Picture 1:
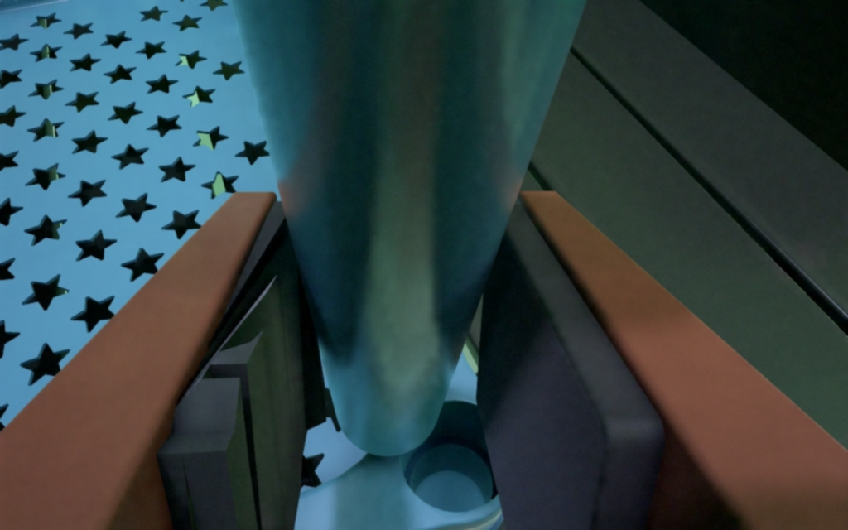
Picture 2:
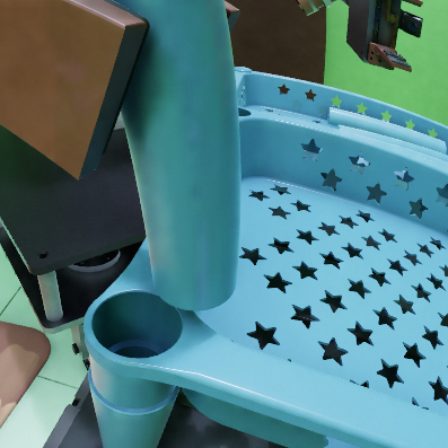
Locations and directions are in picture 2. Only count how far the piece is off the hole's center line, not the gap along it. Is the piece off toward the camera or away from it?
away

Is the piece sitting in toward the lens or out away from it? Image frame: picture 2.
out

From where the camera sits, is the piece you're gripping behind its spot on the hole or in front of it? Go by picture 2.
Behind

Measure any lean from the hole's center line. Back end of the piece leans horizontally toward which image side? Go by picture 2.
Left

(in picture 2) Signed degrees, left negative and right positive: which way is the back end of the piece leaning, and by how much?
-7°

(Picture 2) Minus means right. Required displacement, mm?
12 mm

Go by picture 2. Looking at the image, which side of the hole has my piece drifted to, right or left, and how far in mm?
Right, 12 mm
